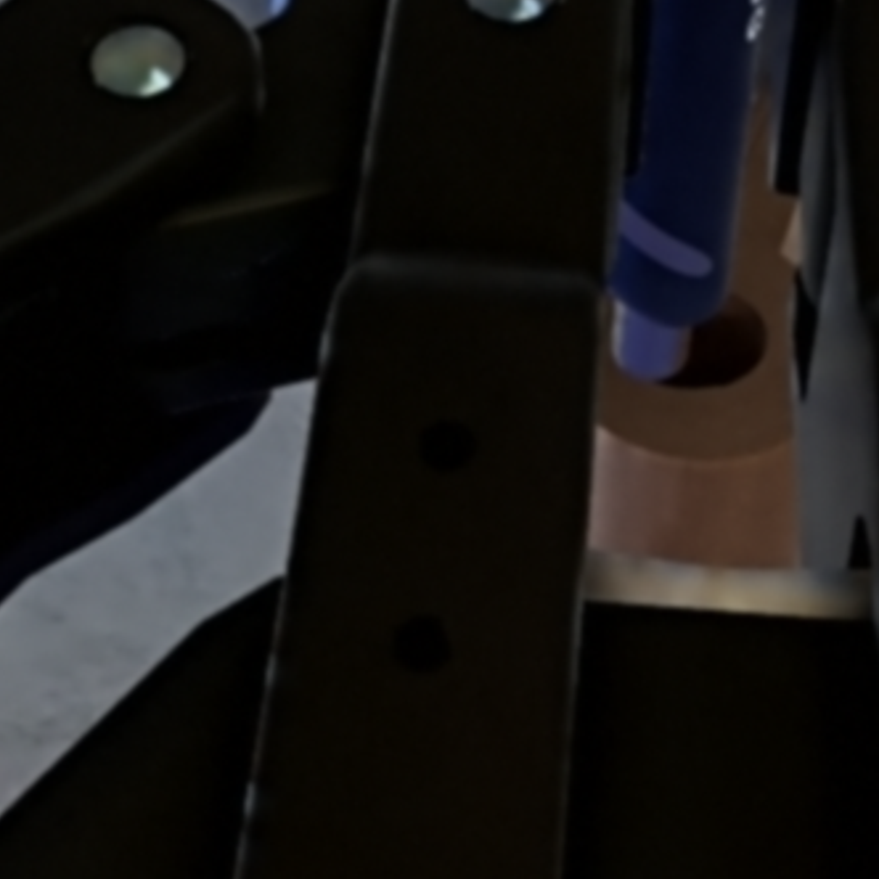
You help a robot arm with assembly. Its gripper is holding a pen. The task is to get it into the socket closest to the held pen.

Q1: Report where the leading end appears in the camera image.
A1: (649, 356)
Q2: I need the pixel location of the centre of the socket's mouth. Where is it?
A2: (692, 336)
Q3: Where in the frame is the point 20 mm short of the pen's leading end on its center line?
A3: (665, 205)
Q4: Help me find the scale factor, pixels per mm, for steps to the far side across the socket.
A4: 9.1
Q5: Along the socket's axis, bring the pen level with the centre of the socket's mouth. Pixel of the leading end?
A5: (639, 420)
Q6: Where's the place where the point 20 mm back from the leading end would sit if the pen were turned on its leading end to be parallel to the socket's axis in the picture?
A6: (674, 190)
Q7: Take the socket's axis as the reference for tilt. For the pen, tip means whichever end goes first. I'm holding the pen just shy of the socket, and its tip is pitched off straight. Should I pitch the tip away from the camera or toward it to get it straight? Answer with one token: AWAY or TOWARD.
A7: TOWARD
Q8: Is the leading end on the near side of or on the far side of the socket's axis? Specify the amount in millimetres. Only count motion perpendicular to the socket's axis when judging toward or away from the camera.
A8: Near side, 10 mm
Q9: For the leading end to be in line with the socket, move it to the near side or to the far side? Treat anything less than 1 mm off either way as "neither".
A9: Far side
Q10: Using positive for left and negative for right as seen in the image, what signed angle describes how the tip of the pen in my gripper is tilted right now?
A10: -1.6°
